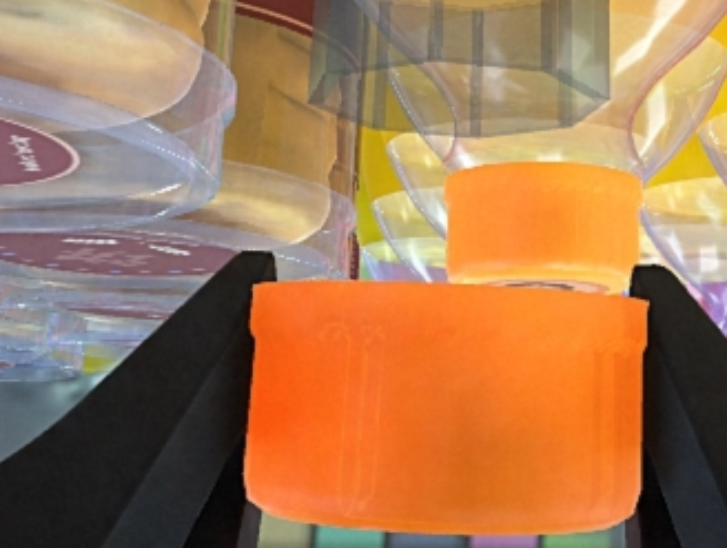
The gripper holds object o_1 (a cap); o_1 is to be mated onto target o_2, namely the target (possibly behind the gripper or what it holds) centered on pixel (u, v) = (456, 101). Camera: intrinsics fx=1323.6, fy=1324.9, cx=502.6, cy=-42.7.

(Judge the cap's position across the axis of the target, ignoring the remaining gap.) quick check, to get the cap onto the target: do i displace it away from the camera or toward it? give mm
away from the camera, 2 mm

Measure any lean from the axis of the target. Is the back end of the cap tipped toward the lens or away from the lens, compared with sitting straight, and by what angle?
Away from the lens, 4°

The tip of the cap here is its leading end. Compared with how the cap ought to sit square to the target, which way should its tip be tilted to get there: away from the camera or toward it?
Away from the camera
